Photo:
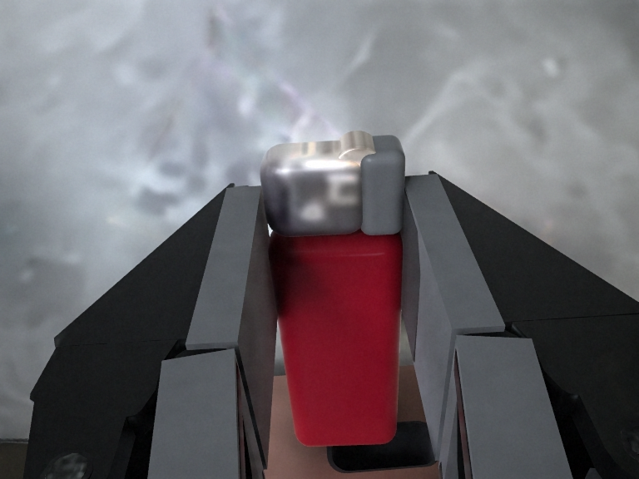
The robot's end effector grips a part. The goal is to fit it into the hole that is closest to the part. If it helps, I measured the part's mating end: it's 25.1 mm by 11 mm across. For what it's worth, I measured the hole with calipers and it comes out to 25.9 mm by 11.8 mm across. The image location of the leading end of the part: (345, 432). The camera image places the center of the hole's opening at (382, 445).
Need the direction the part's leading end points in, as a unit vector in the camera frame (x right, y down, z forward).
[0.06, 0.82, 0.57]
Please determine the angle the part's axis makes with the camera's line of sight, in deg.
34
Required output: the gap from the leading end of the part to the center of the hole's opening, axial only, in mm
3.2
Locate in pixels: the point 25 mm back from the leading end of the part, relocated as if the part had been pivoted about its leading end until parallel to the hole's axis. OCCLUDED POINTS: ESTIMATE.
(342, 365)
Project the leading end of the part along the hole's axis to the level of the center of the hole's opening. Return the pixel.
(345, 439)
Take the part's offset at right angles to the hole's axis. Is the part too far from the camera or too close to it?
Too far from the camera, by 1.5 mm.
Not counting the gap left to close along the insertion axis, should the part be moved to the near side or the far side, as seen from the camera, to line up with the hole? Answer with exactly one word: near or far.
near
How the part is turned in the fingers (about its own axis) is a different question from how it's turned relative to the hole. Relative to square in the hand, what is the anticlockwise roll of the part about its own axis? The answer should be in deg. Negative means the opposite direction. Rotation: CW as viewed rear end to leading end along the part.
-1
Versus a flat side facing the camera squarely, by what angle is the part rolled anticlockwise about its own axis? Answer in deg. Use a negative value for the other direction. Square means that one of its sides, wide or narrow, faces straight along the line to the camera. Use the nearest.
0
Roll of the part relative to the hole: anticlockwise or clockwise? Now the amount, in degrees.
3° clockwise
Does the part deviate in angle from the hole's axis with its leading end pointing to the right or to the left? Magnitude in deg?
0°
